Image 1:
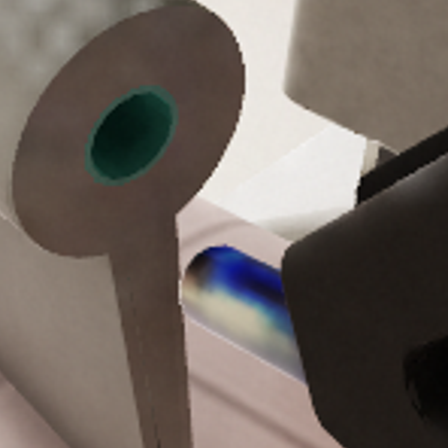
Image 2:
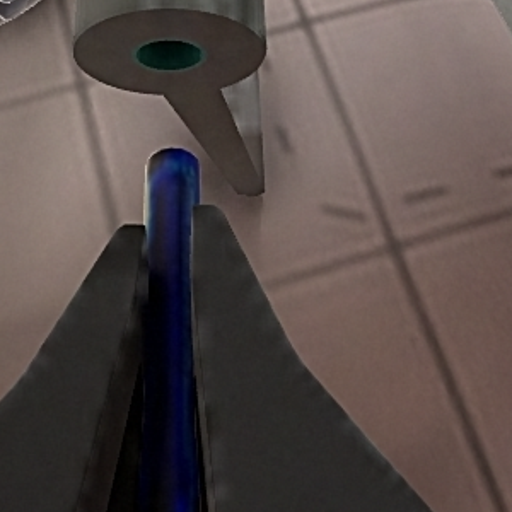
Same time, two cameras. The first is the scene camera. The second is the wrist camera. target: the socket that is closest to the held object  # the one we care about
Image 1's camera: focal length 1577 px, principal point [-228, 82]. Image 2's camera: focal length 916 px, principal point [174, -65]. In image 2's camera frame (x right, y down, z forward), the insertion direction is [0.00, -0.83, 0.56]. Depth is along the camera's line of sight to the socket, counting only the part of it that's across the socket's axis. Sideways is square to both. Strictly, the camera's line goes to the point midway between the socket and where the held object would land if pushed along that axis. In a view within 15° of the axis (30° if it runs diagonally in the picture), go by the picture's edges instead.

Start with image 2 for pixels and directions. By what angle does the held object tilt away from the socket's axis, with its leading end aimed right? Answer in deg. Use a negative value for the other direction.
0
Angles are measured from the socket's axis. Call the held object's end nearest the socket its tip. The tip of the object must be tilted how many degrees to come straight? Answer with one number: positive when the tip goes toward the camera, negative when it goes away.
+14°
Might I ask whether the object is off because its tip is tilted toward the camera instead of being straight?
No
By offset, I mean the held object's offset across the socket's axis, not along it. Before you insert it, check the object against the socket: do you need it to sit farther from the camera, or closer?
Closer
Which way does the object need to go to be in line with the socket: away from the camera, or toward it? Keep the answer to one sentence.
It needs to go toward the camera.
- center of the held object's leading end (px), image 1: [208, 282]
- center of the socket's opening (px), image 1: [131, 136]
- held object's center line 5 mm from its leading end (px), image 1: [247, 302]
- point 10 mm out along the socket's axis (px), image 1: [204, 193]
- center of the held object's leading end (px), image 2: [172, 161]
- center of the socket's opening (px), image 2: [169, 55]
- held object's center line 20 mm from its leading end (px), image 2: [172, 302]
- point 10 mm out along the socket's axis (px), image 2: [169, 125]
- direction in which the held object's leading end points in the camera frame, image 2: [0.00, -0.66, 0.75]
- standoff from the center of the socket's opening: 12 mm
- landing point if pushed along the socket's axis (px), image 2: [172, 82]
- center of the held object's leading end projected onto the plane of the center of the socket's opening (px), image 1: [126, 211]
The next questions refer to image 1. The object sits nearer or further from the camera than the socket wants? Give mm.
Further, 6 mm.
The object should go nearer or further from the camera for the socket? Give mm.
Nearer, 6 mm.
